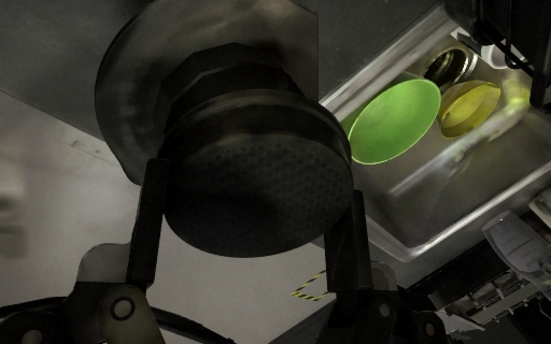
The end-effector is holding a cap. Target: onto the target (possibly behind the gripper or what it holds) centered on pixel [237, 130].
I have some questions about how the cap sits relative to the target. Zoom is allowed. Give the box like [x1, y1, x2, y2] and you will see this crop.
[80, 0, 420, 340]
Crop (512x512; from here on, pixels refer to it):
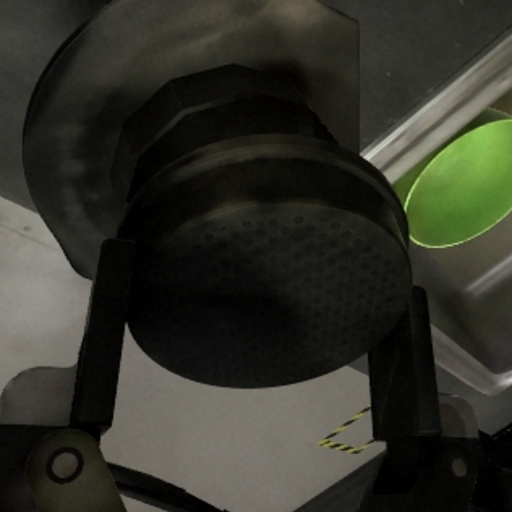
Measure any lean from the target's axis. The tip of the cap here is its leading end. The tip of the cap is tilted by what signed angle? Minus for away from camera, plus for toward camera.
-6°
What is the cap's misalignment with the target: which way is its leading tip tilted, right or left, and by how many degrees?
Right, 11 degrees
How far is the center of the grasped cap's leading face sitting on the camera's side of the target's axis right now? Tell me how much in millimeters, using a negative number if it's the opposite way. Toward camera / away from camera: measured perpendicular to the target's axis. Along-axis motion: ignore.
-3.8
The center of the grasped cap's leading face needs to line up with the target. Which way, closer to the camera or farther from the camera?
Closer
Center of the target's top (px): (237, 197)
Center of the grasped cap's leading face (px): (264, 258)
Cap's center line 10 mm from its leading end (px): (269, 286)
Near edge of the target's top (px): (192, 104)
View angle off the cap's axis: 45°
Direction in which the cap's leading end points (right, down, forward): [-0.16, -0.70, 0.70]
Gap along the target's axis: 21.2 mm
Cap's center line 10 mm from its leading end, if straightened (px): (277, 286)
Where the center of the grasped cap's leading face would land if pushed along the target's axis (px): (240, 206)
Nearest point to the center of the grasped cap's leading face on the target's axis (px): (261, 248)
